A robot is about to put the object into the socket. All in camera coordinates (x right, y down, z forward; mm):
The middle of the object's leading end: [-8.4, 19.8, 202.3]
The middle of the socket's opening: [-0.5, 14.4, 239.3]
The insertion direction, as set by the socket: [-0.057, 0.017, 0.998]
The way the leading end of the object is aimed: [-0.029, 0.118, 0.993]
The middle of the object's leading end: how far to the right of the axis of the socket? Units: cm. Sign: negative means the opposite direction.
-0.99
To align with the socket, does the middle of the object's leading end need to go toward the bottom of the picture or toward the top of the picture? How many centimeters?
0.60 cm up
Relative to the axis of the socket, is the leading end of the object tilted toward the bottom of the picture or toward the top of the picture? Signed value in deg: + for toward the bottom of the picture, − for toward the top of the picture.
5.8
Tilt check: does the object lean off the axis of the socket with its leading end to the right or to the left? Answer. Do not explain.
right
